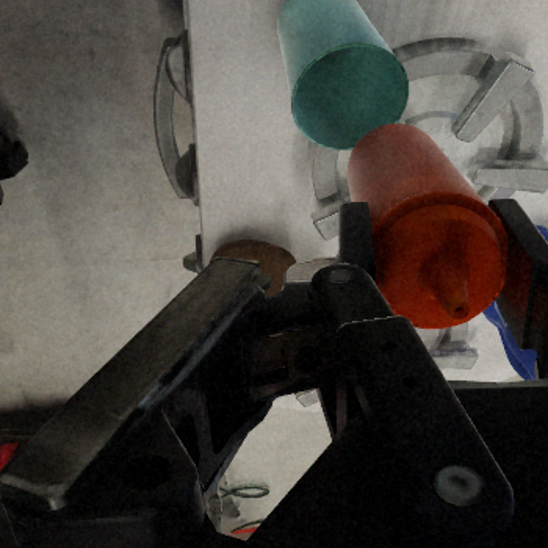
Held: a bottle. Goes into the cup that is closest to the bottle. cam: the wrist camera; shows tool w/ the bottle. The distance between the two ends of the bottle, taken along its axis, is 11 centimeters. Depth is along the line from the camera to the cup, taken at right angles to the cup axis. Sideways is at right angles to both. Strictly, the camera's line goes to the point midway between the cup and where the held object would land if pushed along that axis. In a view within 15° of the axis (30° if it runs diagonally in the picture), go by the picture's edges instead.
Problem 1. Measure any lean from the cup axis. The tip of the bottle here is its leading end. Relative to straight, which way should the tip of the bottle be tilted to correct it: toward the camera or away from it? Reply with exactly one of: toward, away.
toward
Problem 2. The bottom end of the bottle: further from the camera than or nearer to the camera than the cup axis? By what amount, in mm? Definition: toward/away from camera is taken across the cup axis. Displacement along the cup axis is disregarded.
5.7 mm further
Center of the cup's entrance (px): (351, 100)
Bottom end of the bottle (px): (394, 170)
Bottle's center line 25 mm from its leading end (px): (403, 191)
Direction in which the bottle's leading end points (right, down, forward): [-0.02, -0.40, 0.92]
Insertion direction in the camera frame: [-0.19, -0.71, 0.68]
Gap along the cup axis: 41.5 mm
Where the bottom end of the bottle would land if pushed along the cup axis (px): (366, 106)
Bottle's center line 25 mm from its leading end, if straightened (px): (414, 216)
